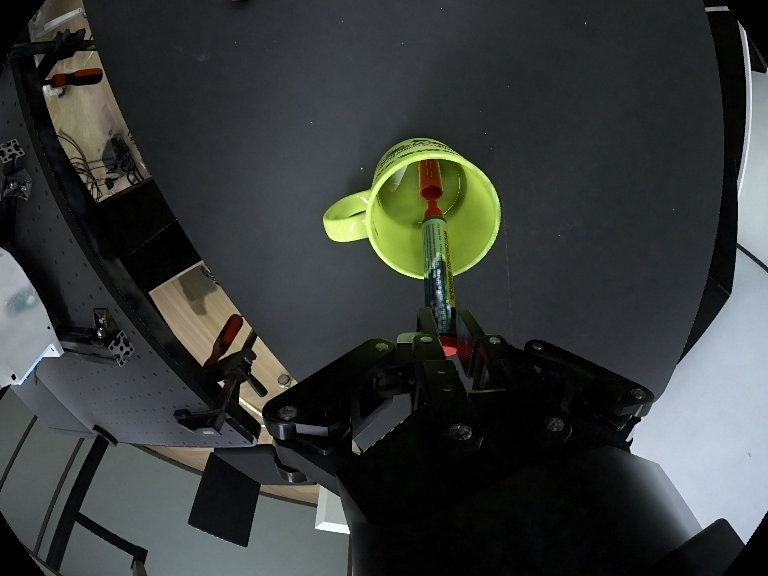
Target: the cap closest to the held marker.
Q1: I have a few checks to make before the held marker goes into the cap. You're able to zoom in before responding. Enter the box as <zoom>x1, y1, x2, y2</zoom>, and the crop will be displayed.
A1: <zoom>390, 160, 490, 260</zoom>
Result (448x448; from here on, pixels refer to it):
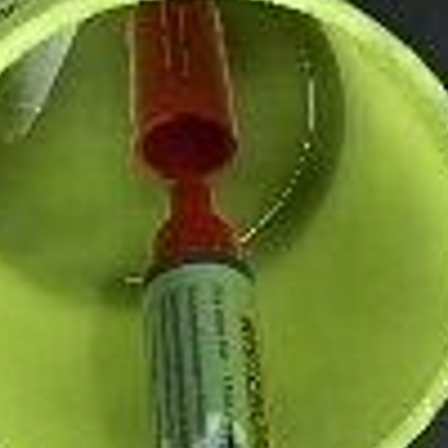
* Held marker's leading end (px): (187, 170)
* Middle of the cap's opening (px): (186, 147)
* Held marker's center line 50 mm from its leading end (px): (208, 401)
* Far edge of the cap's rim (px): (188, 176)
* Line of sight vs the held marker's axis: 42°
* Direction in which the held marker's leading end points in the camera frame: [0.04, -0.85, 0.52]
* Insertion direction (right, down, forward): [0.03, -0.91, 0.42]
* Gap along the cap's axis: 6.8 mm
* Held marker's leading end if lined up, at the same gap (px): (188, 177)
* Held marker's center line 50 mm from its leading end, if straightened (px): (206, 423)
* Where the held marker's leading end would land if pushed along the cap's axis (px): (184, 141)
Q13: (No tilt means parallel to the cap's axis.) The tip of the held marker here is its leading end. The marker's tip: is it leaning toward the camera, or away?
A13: away
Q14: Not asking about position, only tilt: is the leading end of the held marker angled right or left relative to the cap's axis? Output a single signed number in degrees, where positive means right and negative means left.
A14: -1
